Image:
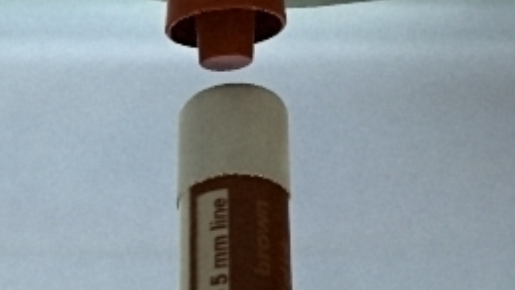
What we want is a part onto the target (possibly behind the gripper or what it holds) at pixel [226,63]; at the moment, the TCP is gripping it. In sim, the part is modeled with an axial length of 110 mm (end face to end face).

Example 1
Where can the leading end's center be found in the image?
(231, 113)
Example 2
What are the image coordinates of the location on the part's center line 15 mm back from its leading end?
(233, 193)
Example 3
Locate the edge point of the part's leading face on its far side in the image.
(232, 143)
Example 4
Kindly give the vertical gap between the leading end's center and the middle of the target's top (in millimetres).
6.2
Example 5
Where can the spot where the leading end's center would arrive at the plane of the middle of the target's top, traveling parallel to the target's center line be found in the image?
(230, 76)
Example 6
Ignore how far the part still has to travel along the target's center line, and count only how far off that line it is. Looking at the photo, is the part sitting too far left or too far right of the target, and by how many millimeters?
Too far right, 0.7 mm
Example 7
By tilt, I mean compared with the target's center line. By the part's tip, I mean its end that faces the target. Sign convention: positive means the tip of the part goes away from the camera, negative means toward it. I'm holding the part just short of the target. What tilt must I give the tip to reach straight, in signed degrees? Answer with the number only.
-19.3
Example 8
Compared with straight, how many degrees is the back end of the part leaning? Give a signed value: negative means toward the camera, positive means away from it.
-19.3°
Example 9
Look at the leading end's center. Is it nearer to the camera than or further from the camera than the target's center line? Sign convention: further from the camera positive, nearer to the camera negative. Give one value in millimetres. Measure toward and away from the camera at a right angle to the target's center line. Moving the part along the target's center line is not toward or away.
+6.8
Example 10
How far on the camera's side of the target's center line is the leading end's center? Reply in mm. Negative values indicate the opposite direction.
-6.8
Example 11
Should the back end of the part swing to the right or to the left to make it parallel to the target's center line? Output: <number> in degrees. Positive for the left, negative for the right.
-0.2
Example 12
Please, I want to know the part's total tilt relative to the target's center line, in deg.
19.3
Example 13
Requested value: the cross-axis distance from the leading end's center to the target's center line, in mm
6.9
